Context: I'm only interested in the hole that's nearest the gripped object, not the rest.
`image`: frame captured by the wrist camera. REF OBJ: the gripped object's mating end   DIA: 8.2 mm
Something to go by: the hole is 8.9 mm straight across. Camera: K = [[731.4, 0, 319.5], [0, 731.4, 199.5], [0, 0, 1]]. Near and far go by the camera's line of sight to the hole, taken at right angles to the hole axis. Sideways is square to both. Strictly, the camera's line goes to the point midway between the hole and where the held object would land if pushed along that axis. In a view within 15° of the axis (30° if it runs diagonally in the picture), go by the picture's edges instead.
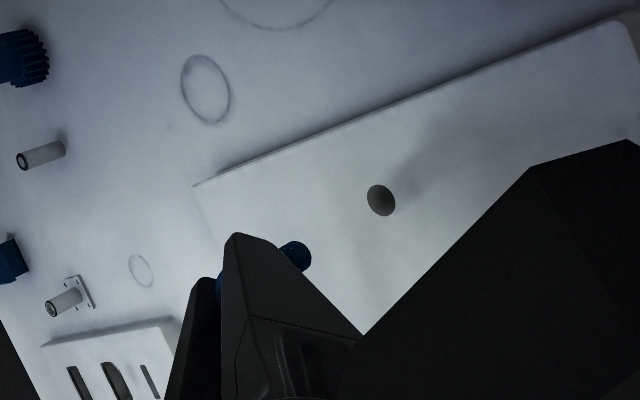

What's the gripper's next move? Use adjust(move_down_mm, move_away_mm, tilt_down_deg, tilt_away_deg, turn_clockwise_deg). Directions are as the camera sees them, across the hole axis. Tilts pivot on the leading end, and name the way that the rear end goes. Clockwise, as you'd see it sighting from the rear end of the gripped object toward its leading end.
adjust(-0.2, -9.8, 0, 14, 0)

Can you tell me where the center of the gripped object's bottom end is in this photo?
x=297, y=255

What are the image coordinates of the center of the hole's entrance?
x=380, y=200

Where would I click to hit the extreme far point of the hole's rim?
x=370, y=207

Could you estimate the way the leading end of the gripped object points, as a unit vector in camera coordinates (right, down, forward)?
[0.44, -0.23, 0.87]

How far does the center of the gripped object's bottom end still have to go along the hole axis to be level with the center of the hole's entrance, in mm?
28 mm

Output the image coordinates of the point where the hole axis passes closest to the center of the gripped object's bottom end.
x=319, y=240

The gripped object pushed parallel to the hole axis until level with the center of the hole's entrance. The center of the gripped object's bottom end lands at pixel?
x=358, y=215
